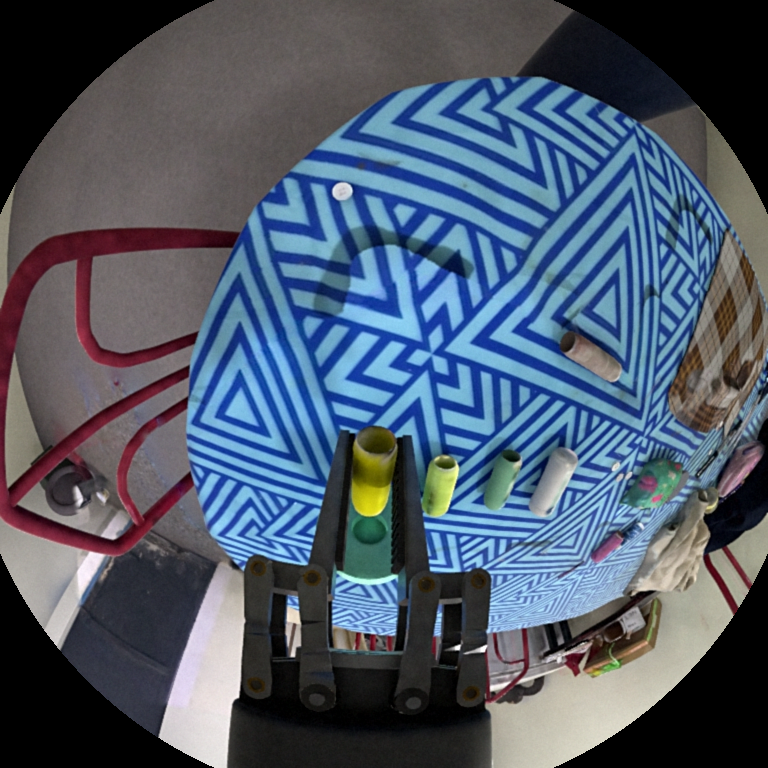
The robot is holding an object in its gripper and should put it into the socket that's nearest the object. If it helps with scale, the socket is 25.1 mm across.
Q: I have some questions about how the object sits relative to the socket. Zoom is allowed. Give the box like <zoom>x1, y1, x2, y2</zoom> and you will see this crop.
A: <zoom>290, 400, 450, 560</zoom>
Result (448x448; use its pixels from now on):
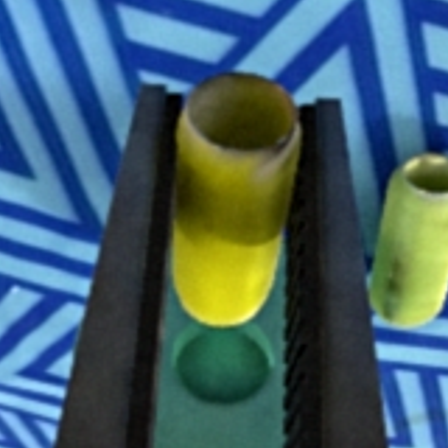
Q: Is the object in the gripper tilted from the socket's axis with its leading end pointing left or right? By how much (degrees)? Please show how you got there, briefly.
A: Leading end at (221, 288)
50 mm back along its center line: (238, 140)
If it were straight, that would be at (220, 159)
The difference has a component of 18.2 px right
At about 6.06 px/mm, that's 18.2 / 6.06 = 3.0 mm
Its back end leans asin(3.0 / 50) = 3° that way, so its leading end points left
Answer: 3° left
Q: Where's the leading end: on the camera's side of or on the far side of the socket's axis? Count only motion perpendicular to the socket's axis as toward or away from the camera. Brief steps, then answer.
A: Leading end at (221, 288), socket at (222, 358)
Gap along the axis ≈ 35.3 mm
Pushed straight in, it lands at (221, 346)
Its miss has a component of 11.5 px away from the camera
Scale that way ≈ 3.63 px/mm
Offset = 11.5 / 3.63 = 3.2 mm
Answer: Far side
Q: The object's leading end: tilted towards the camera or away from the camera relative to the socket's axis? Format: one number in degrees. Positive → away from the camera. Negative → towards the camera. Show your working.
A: If it were straight, the object would be seen about 25° from end-on
It's seen about 30° from end-on
Its back end leans 30 - 25 = 5° away from the camera, so its leading end points towards the camera
Answer: -5
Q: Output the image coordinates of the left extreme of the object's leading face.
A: (178, 287)
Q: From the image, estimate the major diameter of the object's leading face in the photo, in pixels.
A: 86
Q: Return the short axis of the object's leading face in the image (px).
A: 72
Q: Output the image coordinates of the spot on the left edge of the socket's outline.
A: (171, 357)
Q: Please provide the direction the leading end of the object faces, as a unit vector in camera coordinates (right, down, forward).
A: [-0.10, 0.80, 0.59]
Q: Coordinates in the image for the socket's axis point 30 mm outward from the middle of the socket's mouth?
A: (222, 311)
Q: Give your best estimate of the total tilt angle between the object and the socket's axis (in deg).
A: 6
